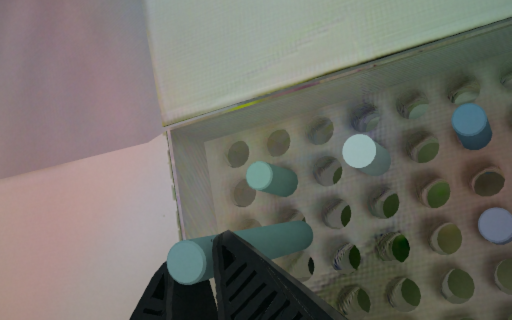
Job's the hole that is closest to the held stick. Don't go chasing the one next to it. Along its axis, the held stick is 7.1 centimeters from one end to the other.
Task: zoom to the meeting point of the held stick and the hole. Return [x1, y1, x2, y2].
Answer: [240, 180, 350, 290]
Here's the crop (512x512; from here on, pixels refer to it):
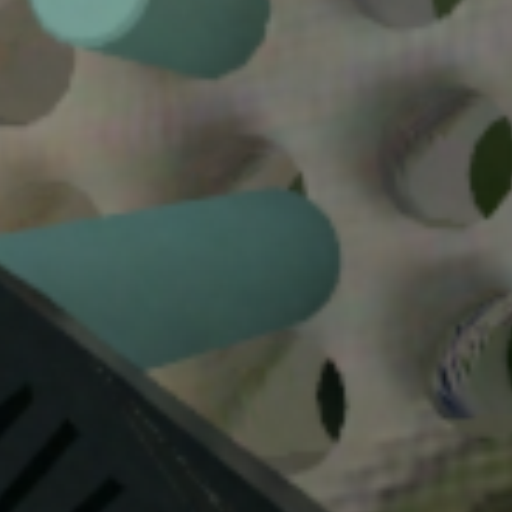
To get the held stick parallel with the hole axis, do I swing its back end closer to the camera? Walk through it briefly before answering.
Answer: If it were straight, the held stick would be seen about 20° from end-on
It's seen about 17° from end-on
Its back end leans 20 - 17 = 3° closer to the camera, so its leading end points farther from the camera
Answer: no
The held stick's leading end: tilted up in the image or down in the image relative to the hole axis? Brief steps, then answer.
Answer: Leading end at (273,257)
30 mm back along its center line: (107,297)
If it were straight, that would be at (74,242)
The difference has a component of 51.5 px down in the image
At about 19.54 px/mm, that's 51.5 / 19.54 = 2.6 mm
Its back end leans asin(2.6 / 30) = 5° that way, so its leading end points up in the image
Answer: up
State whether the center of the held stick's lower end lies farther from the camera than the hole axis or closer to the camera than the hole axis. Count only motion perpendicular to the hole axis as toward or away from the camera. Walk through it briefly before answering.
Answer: Leading end at (273,257), hole at (240,203)
Gap along the axis ≈ 0.7 mm
Pushed straight in, it lands at (277,257)
Its miss has a component of 42.0 px closer to the camera
Scale that way ≈ 15.19 px/mm
Offset = 42.0 / 15.19 = 2.8 mm
Answer: closer
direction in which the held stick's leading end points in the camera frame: [0.35, 0.05, 0.94]
